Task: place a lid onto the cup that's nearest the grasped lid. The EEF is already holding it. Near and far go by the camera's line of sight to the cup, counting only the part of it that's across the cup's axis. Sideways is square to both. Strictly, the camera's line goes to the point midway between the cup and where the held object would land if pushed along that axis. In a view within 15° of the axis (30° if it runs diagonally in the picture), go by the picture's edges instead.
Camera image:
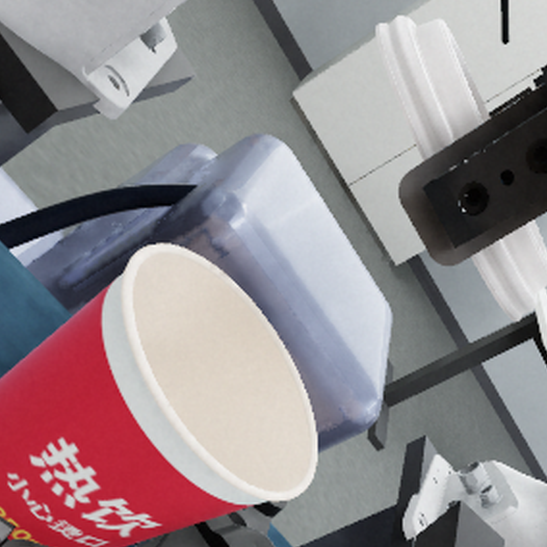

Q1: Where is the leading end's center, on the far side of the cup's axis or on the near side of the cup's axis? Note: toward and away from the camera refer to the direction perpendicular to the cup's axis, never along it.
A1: far side

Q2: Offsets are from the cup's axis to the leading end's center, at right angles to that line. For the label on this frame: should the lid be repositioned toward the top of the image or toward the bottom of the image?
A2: Bottom

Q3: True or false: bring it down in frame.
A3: True

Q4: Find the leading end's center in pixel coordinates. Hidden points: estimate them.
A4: (455, 183)

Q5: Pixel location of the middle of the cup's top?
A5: (237, 372)

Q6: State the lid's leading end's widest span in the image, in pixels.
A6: 327

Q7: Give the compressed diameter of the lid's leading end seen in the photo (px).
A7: 33

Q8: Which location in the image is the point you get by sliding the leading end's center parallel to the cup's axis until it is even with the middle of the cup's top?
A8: (239, 308)

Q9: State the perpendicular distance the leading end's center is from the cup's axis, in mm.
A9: 28.2

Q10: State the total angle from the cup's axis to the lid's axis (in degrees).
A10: 1
